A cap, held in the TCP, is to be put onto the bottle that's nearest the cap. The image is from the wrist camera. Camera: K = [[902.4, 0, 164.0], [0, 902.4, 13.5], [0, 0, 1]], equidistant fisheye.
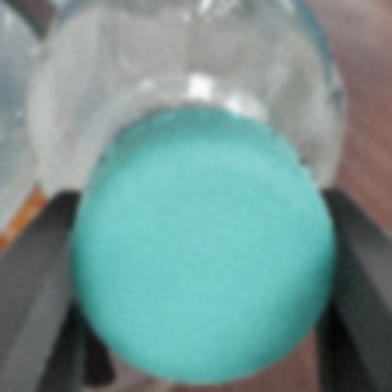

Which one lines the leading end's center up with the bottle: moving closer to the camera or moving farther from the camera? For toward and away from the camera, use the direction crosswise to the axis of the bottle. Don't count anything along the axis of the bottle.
closer
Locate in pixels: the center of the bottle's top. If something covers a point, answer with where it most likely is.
(183, 182)
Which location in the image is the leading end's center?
(200, 226)
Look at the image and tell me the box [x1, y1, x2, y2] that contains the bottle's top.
[72, 72, 294, 285]
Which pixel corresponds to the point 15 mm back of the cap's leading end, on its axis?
(203, 267)
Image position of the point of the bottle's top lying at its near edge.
(182, 72)
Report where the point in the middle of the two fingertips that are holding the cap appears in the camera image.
(200, 226)
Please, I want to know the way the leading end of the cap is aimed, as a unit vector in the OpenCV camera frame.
[0.01, -0.08, 1.00]
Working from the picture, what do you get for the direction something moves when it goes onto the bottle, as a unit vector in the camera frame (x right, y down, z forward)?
[0.03, -0.10, 1.00]
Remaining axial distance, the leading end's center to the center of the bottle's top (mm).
15.0 mm
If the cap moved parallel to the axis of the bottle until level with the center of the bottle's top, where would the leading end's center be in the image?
(199, 192)
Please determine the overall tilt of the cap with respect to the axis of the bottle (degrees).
1°
